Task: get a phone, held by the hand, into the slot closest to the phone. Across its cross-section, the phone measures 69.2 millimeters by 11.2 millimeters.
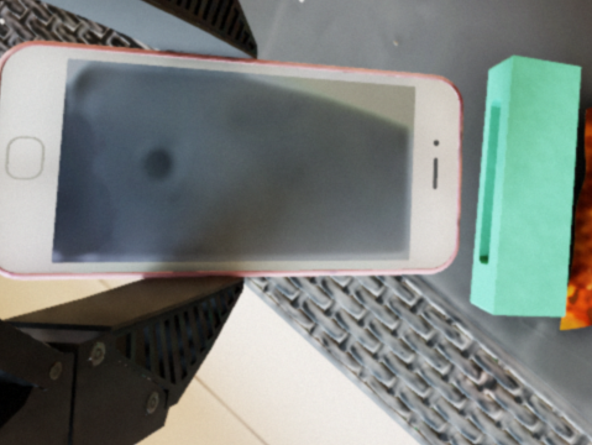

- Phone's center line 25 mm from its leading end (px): (389, 172)
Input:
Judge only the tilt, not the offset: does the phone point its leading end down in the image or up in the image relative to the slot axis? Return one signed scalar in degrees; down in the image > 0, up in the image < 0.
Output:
-4
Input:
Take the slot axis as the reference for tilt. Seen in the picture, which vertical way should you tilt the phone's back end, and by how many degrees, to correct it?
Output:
Up, 4°
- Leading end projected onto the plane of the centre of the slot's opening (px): (519, 180)
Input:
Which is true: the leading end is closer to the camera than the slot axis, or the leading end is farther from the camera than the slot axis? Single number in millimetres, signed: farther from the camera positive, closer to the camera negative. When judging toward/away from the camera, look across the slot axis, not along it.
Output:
-32.4
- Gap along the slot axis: 23.7 mm
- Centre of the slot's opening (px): (489, 179)
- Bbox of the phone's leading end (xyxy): [452, 92, 465, 258]
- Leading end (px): (459, 174)
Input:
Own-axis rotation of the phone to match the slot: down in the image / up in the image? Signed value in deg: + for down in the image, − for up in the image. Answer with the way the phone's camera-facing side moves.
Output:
-1
